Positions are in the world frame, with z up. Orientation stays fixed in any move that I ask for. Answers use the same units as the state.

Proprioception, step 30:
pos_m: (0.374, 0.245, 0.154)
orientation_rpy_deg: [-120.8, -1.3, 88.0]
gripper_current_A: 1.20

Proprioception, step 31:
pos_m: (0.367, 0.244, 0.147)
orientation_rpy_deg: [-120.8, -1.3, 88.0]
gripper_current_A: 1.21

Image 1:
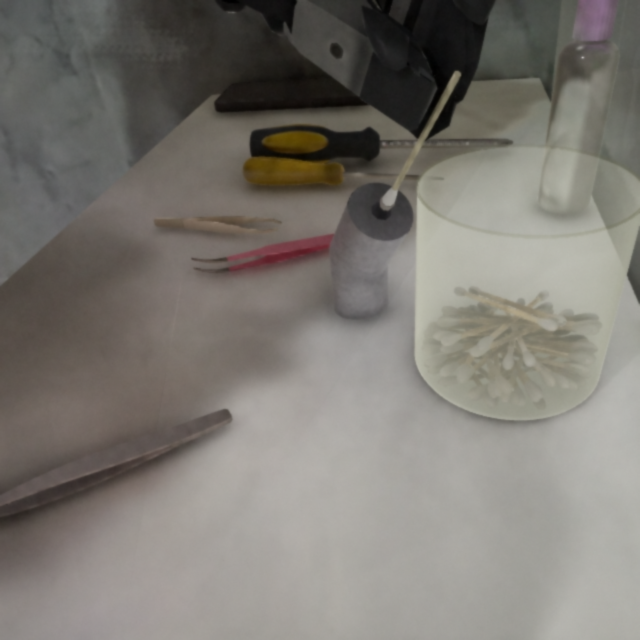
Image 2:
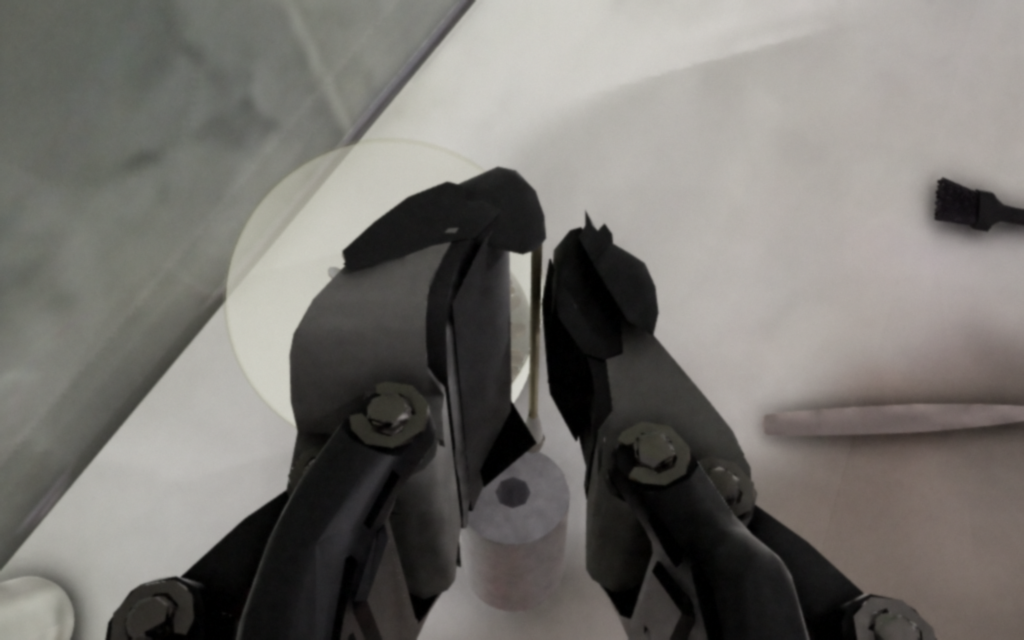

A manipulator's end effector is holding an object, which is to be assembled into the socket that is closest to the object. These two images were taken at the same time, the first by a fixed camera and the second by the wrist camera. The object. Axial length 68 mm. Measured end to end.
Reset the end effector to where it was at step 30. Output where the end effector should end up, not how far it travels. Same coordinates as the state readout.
(0.374, 0.245, 0.154)
